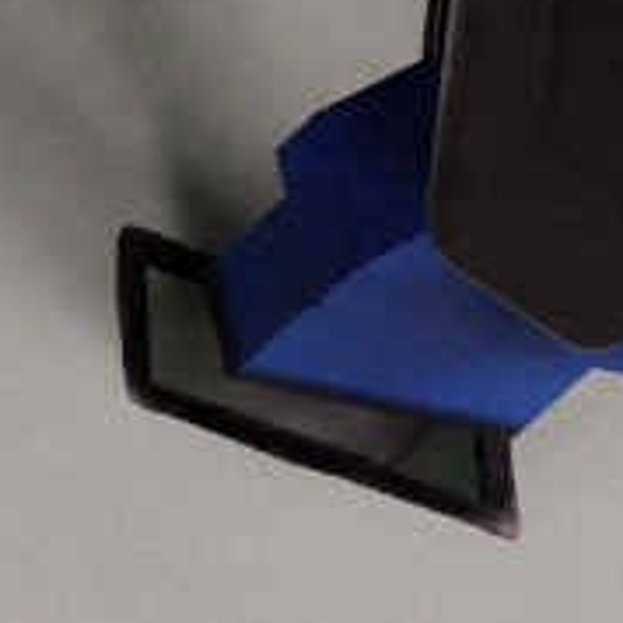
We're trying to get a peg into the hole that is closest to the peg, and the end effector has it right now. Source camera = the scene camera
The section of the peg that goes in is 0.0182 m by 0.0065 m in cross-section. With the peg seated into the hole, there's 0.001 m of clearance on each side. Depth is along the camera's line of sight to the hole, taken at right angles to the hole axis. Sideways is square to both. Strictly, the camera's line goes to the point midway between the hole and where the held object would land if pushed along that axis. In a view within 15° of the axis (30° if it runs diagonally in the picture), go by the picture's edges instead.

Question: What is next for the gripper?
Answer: Swing the peg's rear end 3° left, pivoting on its bottom. Turn it 11° clockwise, as seen from its rear end. Then push it straight in.
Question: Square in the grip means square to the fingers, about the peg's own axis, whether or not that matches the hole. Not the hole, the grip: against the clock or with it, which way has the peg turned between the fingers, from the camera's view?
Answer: against
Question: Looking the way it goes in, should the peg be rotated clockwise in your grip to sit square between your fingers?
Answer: Yes
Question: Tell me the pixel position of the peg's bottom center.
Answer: (358, 355)
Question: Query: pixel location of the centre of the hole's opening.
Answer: (316, 379)
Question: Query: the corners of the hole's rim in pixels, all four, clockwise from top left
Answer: (143, 252), (480, 373), (489, 506), (149, 386)
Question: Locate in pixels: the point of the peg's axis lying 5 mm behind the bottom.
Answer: (416, 303)
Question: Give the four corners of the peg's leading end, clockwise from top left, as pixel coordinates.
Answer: (201, 270), (486, 333), (513, 440), (226, 379)
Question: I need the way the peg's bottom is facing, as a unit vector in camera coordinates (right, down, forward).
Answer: [-0.56, 0.50, 0.66]
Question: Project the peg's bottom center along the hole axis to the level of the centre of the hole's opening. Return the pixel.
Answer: (326, 388)
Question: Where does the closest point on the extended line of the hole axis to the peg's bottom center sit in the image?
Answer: (349, 347)
